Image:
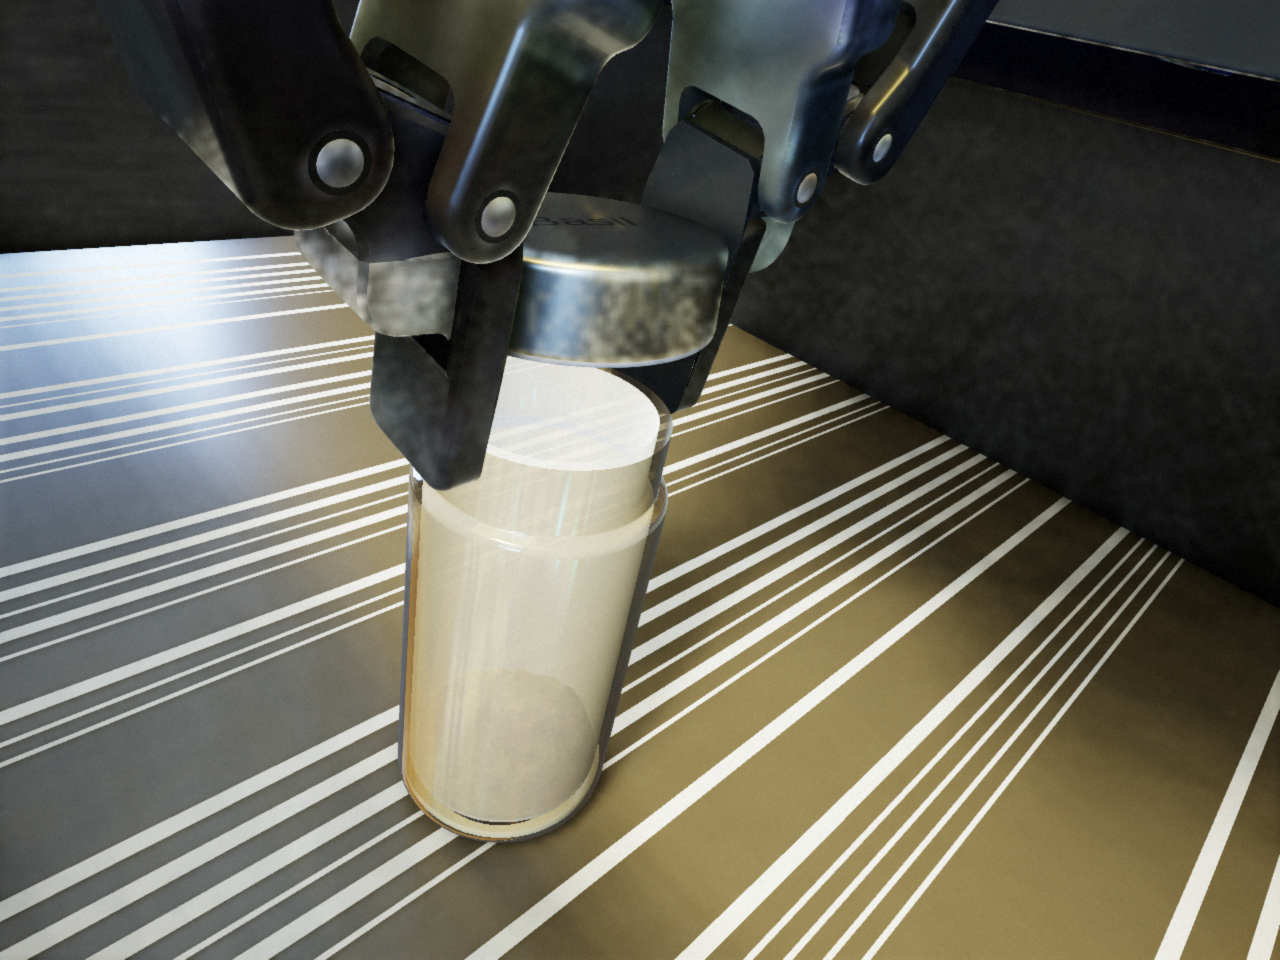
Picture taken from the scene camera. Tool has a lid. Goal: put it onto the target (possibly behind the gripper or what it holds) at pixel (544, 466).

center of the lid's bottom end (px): [572, 313]
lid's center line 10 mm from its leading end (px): [578, 248]
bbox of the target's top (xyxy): [414, 405, 667, 543]
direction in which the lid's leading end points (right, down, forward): [-0.12, 0.86, 0.49]
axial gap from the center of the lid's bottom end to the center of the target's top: 27 mm
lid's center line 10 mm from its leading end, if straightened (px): [582, 249]
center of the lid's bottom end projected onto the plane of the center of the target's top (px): [550, 460]
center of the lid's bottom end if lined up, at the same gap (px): [565, 317]
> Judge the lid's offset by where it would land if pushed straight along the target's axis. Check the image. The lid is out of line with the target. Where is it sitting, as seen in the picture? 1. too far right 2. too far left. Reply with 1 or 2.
1
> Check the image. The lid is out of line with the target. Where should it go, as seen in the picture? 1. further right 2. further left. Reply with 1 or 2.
2
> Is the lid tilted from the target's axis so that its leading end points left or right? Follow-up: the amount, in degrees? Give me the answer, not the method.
right, 3.8 deg
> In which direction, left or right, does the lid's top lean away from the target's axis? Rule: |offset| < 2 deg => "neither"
left
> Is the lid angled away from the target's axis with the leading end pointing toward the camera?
yes
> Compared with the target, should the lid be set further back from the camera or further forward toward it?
Further forward
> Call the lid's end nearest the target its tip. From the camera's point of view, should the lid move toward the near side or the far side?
Toward the near side.
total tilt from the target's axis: 4.7 deg
